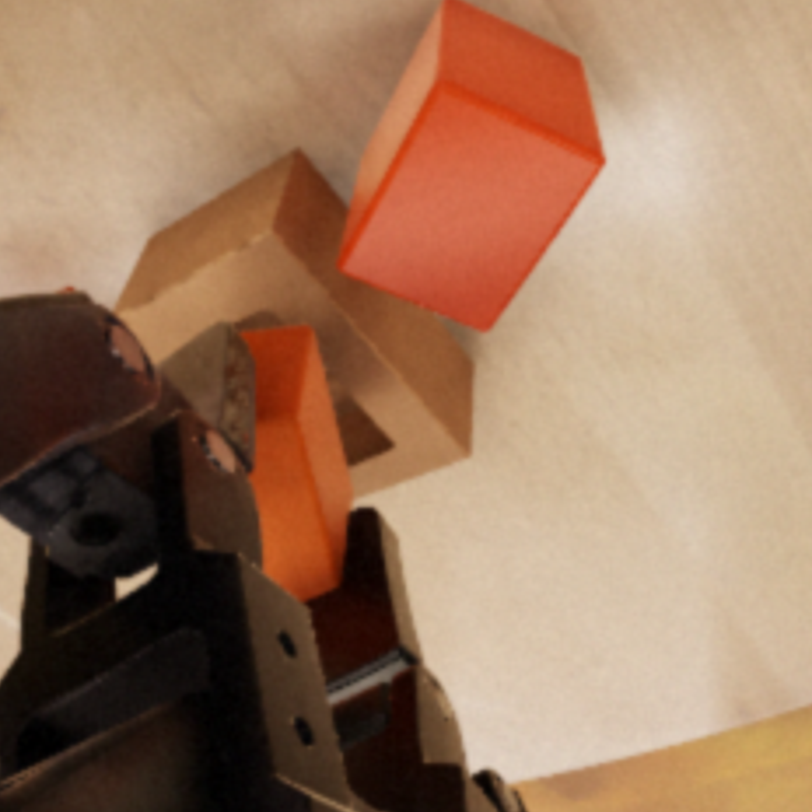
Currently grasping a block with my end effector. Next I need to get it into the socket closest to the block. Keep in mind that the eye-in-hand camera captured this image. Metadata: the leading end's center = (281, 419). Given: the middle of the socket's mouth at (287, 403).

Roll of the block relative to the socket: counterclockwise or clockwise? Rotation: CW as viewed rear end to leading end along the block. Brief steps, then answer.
Across its leading end, its midline runs from (228, 425) to (335, 412)
Matched to the socket, that would run from (238, 442) to (326, 394)
So it's rolled about 24° clockwise
So: clockwise
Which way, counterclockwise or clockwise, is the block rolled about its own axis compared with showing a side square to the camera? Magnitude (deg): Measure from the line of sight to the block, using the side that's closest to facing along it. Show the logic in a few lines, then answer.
Across its leading end, its midline runs from (228, 425) to (335, 412)
Square to the camera, that would run from (227, 407) to (335, 430)
So it's rolled about 23° counterclockwise
So: 23° counterclockwise
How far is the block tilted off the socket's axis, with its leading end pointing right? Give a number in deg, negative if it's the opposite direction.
-1
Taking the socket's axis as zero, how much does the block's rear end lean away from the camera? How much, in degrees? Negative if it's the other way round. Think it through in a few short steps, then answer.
Leading end at (281, 419)
20 mm back along its center line: (265, 491)
If it were straight, that would be at (259, 507)
The difference has a component of 15.5 px towards the camera
At about 3.84 px/mm, that's 15.5 / 3.84 = 4.0 mm
Its rear end leans asin(4.0 / 20) = 12° that way, so its leading end points away from the camera
So: -12
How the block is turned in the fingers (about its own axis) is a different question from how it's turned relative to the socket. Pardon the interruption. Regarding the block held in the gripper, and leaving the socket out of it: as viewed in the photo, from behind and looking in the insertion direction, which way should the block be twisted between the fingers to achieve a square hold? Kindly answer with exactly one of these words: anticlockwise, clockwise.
anticlockwise
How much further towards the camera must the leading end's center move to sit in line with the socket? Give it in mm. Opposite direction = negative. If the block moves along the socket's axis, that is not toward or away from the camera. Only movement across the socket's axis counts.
-8.5
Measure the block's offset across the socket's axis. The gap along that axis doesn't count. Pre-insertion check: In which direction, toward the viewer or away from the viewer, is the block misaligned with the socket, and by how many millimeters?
Toward the viewer, 8.5 mm
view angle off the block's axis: 36°
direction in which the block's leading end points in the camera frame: [0.10, -0.44, 0.89]
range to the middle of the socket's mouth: 18.0 cm
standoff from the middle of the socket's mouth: 12.3 mm
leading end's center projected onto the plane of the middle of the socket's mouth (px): (293, 371)
